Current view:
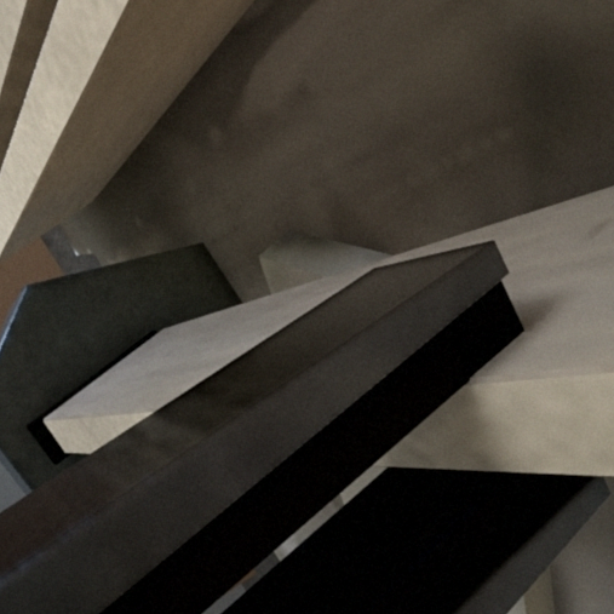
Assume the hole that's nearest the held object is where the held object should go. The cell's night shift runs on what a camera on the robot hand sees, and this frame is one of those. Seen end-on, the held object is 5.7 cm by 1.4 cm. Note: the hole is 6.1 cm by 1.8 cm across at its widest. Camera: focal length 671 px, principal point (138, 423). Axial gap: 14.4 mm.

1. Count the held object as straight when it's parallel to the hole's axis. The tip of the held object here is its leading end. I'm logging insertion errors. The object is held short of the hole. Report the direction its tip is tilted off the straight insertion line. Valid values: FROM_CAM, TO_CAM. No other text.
TO_CAM

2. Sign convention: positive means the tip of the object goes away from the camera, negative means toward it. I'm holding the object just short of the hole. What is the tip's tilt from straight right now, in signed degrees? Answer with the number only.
-9

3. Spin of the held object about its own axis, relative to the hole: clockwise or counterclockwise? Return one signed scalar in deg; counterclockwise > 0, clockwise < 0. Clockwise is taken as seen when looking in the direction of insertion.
-1

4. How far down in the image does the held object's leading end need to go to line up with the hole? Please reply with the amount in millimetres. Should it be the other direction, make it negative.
+1.7

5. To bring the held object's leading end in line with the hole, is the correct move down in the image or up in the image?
down

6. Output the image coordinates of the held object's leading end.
(116, 388)

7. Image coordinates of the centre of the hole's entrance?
(106, 395)

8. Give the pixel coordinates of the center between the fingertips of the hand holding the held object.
(472, 385)

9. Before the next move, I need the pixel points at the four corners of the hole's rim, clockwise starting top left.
(25, 426), (154, 328), (181, 367), (55, 466)

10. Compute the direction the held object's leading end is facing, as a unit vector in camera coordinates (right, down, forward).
[-0.44, 0.02, 0.90]

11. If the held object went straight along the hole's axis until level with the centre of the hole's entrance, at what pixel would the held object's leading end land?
(106, 391)
